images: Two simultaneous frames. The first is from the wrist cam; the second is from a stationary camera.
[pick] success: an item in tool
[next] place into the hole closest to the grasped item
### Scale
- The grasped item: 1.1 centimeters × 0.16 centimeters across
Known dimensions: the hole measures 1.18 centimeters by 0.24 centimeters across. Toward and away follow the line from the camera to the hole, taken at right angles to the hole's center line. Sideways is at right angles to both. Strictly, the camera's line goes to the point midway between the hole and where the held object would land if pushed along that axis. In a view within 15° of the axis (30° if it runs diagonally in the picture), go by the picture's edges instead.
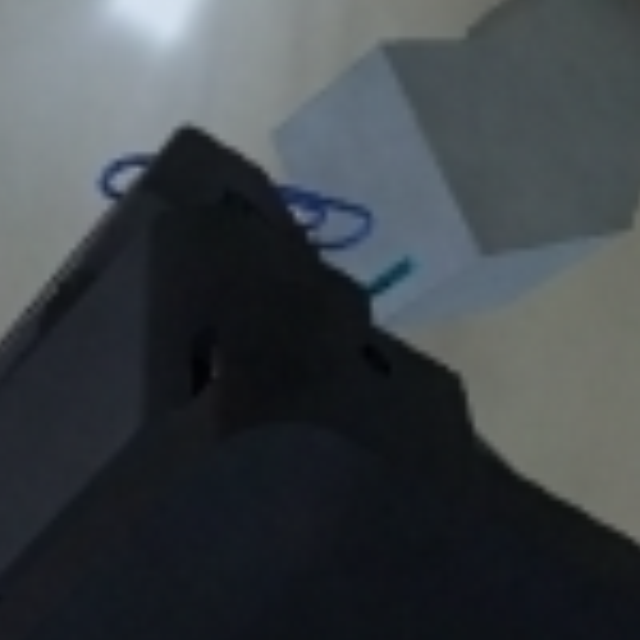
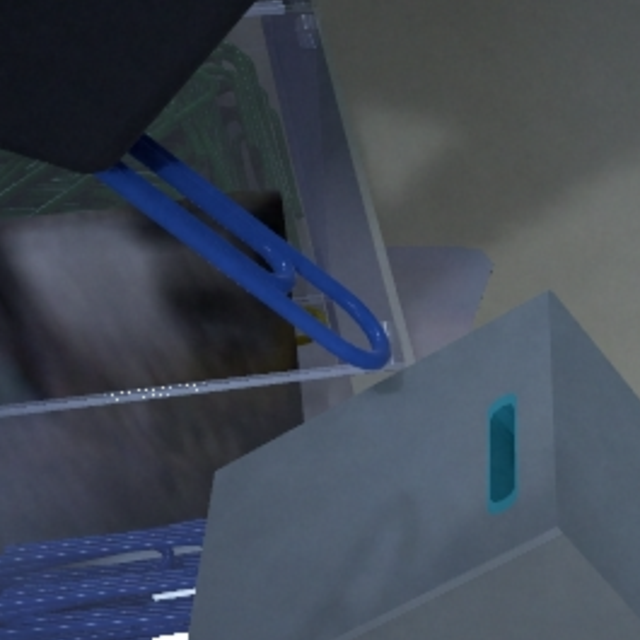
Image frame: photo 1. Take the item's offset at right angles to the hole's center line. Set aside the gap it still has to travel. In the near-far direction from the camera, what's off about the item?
It's too near the camera.
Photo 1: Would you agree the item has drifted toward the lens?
Yes
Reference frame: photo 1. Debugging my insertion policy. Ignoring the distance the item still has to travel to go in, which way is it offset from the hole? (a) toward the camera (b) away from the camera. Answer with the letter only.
a
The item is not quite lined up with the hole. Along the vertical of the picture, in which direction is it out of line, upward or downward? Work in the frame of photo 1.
Upward
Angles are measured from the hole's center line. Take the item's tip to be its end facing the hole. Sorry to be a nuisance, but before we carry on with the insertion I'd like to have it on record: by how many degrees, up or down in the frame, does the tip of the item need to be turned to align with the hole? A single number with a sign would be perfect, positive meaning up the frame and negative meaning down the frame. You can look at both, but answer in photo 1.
+16°
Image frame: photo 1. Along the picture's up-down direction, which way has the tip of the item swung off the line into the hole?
Downward
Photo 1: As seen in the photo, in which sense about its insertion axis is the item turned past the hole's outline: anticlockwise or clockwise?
anticlockwise
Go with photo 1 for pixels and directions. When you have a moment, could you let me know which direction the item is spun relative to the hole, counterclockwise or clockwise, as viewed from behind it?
Counterclockwise
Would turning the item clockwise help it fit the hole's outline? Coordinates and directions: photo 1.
Yes.
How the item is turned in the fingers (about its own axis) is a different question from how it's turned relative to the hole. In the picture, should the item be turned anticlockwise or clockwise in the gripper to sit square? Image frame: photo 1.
anticlockwise
